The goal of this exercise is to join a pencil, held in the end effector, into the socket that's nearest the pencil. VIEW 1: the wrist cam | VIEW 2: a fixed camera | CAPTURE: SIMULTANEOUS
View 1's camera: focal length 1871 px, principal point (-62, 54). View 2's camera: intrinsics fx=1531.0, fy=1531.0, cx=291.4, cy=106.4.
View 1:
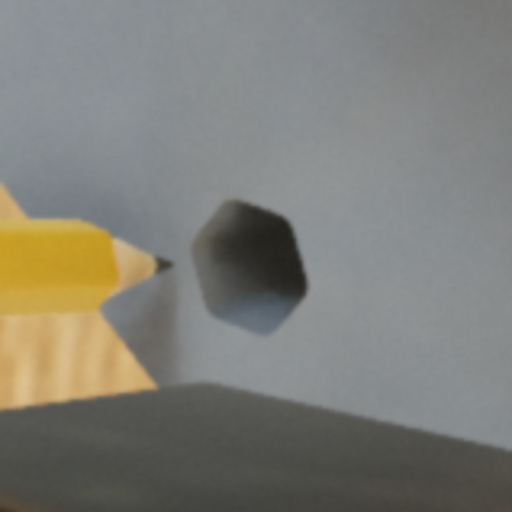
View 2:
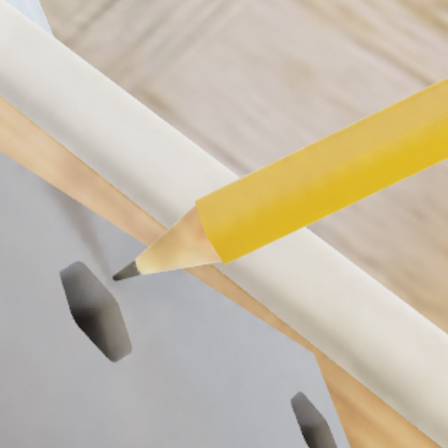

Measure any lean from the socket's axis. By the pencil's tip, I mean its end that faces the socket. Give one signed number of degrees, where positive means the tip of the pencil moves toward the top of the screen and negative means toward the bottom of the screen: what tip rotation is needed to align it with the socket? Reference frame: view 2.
-5
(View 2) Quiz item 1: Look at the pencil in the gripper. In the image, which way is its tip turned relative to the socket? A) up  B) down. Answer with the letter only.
A
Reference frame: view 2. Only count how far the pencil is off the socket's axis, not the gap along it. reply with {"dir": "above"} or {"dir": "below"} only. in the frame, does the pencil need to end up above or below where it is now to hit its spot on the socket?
{"dir": "below"}
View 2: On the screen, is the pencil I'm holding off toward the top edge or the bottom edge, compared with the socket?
top
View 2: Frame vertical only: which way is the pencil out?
Toward the top
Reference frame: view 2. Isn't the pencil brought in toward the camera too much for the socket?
No
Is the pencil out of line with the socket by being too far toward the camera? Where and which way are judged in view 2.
No
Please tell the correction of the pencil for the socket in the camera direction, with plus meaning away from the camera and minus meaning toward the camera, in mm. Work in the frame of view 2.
-8 mm
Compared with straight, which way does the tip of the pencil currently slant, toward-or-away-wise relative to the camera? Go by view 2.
Toward the camera
